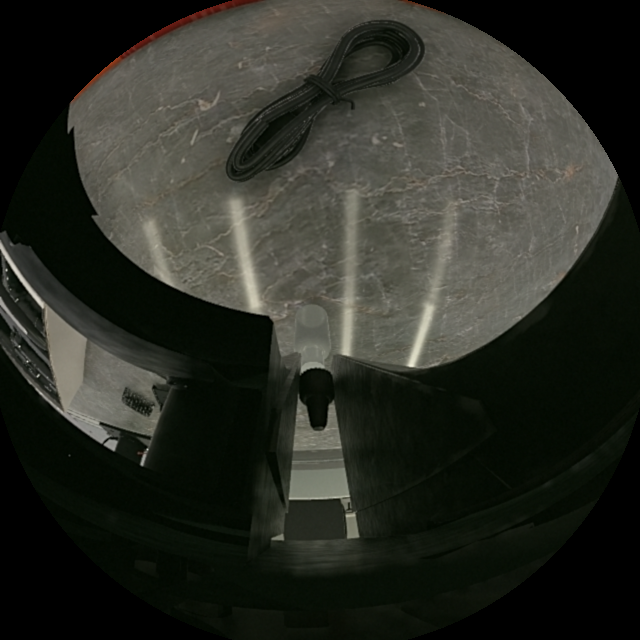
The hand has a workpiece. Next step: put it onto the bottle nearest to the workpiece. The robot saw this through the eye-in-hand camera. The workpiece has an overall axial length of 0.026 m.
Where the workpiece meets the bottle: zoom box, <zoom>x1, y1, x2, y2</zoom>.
<zoom>240, 320, 370, 450</zoom>
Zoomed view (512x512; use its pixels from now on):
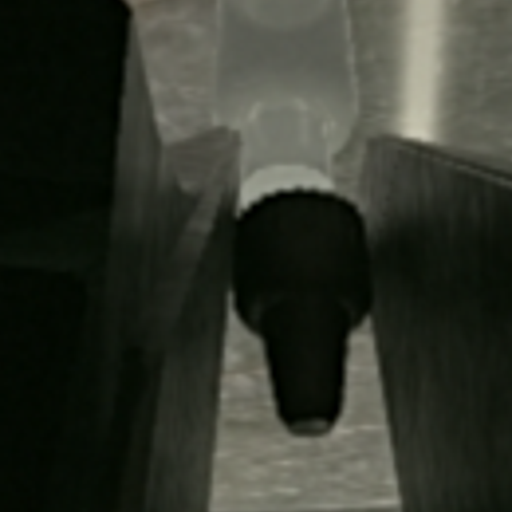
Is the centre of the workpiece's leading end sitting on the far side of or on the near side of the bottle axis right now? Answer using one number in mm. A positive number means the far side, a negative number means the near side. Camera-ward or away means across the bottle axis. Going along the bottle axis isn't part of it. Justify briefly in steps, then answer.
Leading end at (299, 227), bottle at (287, 195)
Gap along the axis ≈ 8.7 mm
Pushed straight on, it lands at (297, 171)
Its miss has a component of 23.2 px to the near side
Scale that way ≈ 5.23 px/mm
Offset = 23.2 / 5.23 = 4.4 mm
Final answer: -4.4
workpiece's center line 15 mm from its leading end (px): (305, 340)
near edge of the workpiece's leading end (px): (298, 185)
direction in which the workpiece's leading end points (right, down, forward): [-0.05, -0.62, 0.78]
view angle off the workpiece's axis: 53°
